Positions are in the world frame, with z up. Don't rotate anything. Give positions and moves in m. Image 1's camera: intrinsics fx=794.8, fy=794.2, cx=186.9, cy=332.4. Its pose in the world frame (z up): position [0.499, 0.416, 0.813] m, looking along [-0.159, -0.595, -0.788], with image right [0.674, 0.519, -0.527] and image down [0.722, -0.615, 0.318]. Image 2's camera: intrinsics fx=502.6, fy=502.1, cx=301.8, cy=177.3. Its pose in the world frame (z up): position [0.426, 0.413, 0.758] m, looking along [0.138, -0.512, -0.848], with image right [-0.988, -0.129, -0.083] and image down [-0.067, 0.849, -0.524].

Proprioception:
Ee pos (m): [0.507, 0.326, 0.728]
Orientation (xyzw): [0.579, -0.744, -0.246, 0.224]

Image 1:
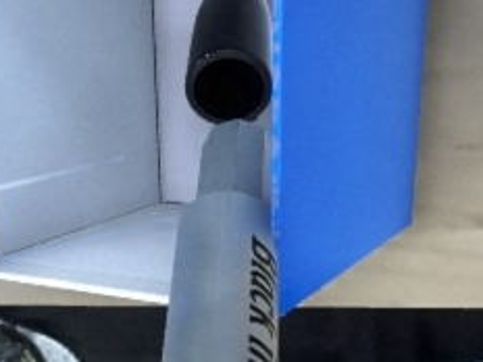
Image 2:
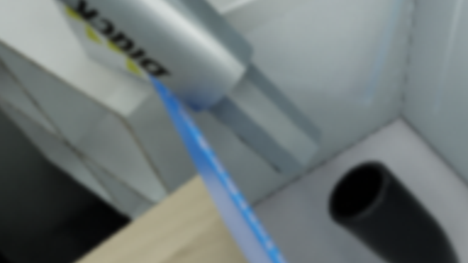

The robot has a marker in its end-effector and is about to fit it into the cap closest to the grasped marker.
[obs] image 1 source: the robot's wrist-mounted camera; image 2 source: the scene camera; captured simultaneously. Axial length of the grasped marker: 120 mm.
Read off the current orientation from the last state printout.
[0.579, -0.744, -0.246, 0.224]

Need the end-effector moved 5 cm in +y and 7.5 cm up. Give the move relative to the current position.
[0.000, 0.050, 0.075]
